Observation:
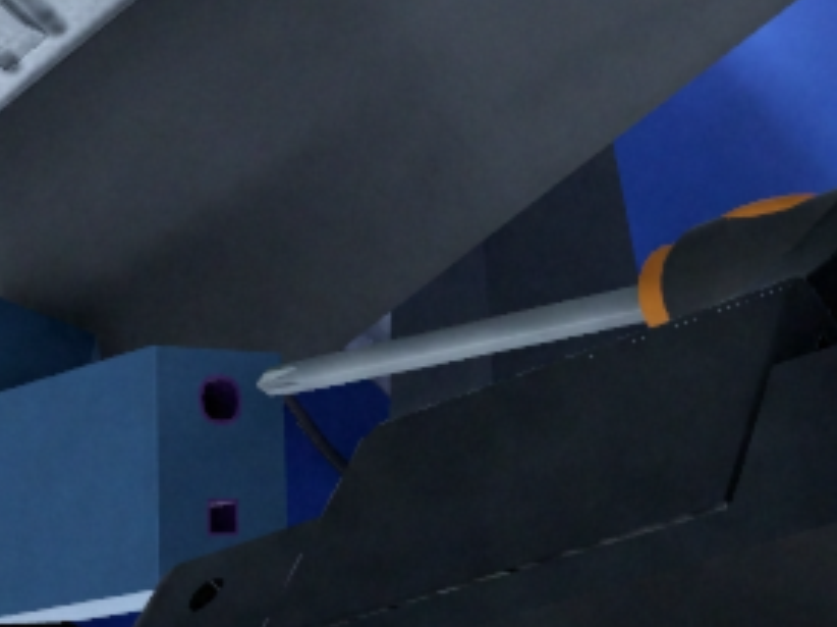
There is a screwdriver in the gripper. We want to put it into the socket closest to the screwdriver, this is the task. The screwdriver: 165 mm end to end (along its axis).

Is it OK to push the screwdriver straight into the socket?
Yes. It's lined up and straight, so push it straight in.
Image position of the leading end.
[261, 384]
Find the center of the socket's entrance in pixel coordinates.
[220, 399]
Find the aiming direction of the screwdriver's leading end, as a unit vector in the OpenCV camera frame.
[-0.74, 0.22, 0.64]
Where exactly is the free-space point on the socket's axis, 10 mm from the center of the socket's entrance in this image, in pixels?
[262, 388]
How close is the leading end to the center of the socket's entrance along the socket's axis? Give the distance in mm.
10.7 mm
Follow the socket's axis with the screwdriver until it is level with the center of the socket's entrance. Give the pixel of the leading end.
[216, 396]
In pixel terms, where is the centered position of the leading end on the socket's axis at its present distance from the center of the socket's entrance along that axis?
[265, 387]
